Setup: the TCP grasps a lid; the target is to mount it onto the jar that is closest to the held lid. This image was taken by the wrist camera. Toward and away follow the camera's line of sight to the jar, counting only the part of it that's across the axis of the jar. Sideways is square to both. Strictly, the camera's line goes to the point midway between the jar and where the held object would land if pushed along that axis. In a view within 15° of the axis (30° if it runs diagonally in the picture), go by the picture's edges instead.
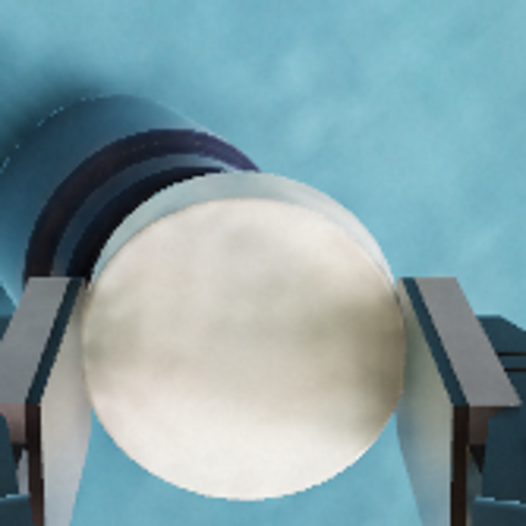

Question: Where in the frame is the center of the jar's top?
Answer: (189, 293)
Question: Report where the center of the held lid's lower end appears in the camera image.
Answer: (241, 316)
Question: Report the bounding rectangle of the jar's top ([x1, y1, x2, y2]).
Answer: [69, 171, 301, 412]
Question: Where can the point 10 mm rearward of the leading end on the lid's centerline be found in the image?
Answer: (242, 353)
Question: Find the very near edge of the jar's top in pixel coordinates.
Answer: (106, 215)
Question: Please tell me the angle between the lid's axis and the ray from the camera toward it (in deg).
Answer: 26.0°
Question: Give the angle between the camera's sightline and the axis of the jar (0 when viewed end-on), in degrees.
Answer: 32.1°
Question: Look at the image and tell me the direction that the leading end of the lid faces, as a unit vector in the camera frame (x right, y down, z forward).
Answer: [0.05, -0.23, 0.97]
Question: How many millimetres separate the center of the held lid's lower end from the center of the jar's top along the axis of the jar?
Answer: 10 mm
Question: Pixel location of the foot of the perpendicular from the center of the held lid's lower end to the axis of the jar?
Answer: (218, 322)
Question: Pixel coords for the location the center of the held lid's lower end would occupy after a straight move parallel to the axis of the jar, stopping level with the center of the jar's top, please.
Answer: (210, 288)
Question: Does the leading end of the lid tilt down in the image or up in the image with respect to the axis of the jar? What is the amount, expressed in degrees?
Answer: up, 19.0°
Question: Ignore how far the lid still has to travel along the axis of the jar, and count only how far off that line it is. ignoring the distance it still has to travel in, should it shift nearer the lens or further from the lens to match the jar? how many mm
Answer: nearer the lens, 2 mm
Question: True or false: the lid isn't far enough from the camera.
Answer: False
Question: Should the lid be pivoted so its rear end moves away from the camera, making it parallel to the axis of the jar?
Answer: yes
